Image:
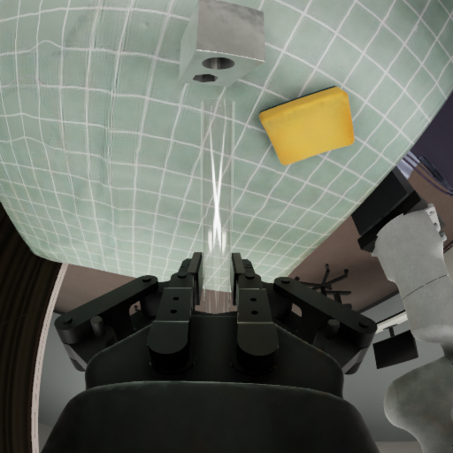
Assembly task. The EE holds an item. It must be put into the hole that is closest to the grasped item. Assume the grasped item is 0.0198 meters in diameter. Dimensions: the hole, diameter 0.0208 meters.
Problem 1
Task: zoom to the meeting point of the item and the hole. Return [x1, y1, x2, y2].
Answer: [120, 30, 340, 250]
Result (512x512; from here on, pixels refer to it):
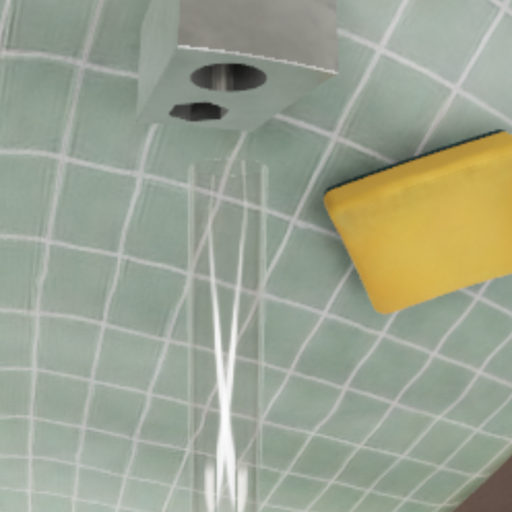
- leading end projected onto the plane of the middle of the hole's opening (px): x=230, y=69
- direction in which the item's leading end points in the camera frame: [0.02, -0.94, -0.33]
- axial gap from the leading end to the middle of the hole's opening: 28.5 mm
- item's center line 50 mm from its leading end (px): x=225, y=355
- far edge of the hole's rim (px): x=228, y=91
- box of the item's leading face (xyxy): [189, 157, 267, 174]
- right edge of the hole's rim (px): x=267, y=79
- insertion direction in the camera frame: [0.01, -0.95, -0.31]
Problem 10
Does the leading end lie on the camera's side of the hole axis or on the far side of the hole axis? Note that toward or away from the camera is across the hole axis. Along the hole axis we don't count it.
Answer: camera's side
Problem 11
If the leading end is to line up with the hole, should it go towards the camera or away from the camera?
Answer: away
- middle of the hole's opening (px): x=228, y=78
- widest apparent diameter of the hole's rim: 77 px
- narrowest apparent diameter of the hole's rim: 28 px
